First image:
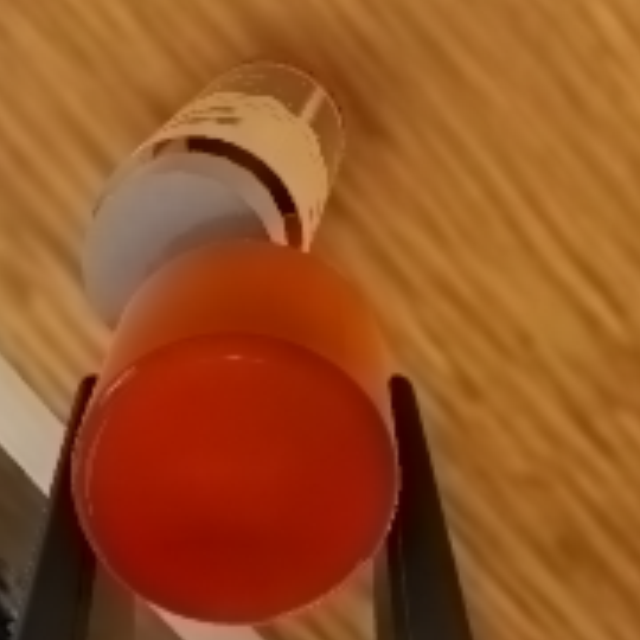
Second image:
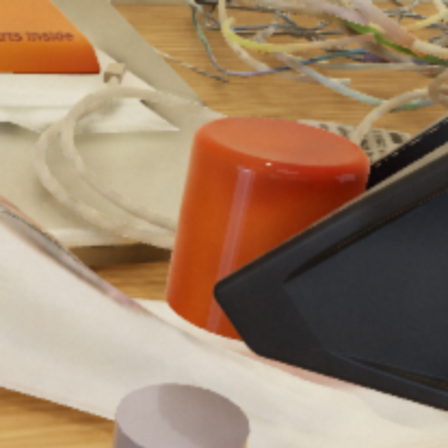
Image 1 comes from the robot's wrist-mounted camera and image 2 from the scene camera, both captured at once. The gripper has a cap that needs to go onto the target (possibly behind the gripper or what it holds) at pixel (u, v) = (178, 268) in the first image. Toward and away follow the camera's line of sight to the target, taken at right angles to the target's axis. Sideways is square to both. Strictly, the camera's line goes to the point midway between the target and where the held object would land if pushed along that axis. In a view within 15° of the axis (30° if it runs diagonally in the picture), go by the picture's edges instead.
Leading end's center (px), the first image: [247, 370]
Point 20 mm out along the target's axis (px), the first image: [143, 327]
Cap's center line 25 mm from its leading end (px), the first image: [241, 481]
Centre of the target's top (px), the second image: [182, 419]
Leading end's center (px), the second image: [248, 308]
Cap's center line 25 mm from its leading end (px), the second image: [281, 156]
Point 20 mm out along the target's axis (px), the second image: [199, 311]
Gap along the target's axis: 17.6 mm
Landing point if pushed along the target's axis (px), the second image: [231, 400]
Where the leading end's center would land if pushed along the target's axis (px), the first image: [266, 313]

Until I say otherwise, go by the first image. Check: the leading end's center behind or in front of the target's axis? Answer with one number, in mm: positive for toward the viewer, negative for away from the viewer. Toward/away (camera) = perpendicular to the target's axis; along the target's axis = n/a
-0.5

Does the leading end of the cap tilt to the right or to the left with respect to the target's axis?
Left

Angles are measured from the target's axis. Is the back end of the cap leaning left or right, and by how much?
Right, 5°

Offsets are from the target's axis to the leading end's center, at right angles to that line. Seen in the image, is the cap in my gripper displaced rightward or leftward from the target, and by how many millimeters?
Rightward, 10.9 mm

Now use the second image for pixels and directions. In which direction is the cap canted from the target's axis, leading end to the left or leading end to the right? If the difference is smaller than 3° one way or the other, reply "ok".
ok

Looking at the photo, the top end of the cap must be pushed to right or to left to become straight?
left

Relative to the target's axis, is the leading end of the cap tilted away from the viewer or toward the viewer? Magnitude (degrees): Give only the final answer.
Toward, 5°

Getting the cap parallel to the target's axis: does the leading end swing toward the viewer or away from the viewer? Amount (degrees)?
Away, 5°
